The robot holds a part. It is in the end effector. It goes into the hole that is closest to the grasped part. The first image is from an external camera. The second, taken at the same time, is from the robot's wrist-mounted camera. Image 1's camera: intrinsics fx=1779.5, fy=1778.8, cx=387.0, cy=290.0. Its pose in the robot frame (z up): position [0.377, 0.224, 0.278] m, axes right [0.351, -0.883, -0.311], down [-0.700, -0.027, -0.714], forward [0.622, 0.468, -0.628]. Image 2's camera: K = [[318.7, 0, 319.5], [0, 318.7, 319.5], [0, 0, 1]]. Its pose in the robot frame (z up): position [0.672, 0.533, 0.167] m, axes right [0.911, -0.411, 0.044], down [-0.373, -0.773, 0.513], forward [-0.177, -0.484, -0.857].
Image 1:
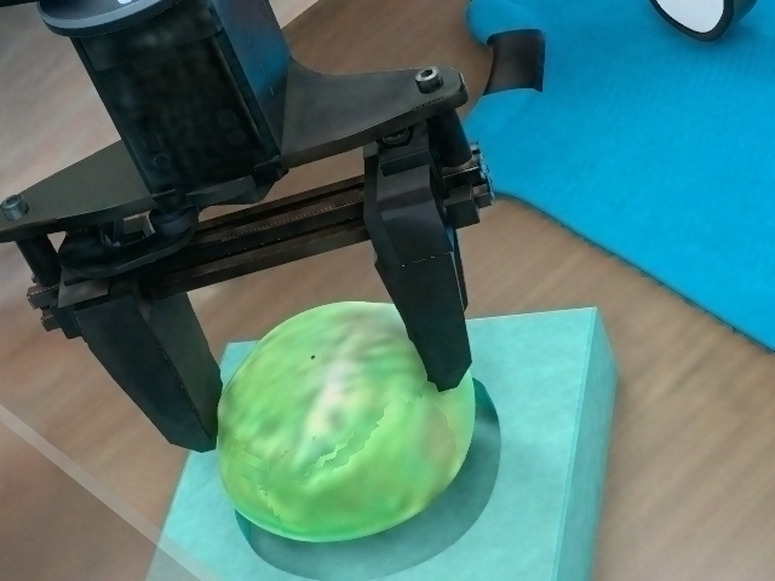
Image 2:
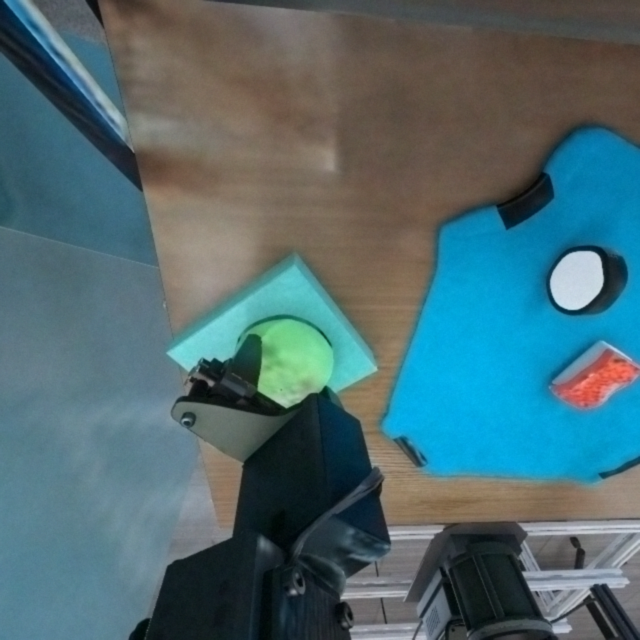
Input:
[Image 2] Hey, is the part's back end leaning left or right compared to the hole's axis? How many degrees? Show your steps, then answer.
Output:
Leading end at (284, 360)
20 mm back along its center line: (281, 380)
If it were straight, that would be at (282, 381)
The difference has a component of 0.7 px left
At about 1.67 px/mm, that's 0.7 / 1.67 = 0.4 mm
Its back end leans asin(0.4 / 20) = 1° that way, so its leading end points right
Final answer: left, 1°
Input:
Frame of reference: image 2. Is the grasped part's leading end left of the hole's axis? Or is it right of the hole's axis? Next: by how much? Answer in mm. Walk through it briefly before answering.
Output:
Leading end at (284, 360), hole at (283, 357)
Gap along the axis ≈ 7.2 mm
Pushed straight in, it lands at (284, 353)
Its miss has a component of 0.8 px right
Scale that way ≈ 1.49 px/mm
Offset = 0.8 / 1.49 = 0.5 mm
Final answer: right, 0.5 mm
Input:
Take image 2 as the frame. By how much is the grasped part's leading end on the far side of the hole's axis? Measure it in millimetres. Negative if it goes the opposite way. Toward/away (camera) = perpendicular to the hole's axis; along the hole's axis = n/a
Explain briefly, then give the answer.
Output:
Image 2: leading end at (284, 360), hole at (283, 357)
Image 1: leading end at (352, 437), hole at (368, 466)
Let g be the gap along the axis, d the offset away from image 2's camera, and s the offset to the right in image 2
s ≈ 0.6 mm
In image 2 it looks 1.6 mm out along the axis: 0.61 g + 0.79 d = 1.6
In image 1 it looks 7.7 mm out along the axis: 0.72 g - 0.66 d + 0.21 s = 7.7
Solving: g = 7.2 mm, d = -3.6 mm
Final answer: -3.6
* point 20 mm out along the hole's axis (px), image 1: (340, 408)
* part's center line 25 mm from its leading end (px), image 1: (313, 363)
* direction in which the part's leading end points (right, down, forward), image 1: [0.33, 0.70, 0.63]
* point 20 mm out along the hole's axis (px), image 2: (281, 377)
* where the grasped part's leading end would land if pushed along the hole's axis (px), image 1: (362, 458)
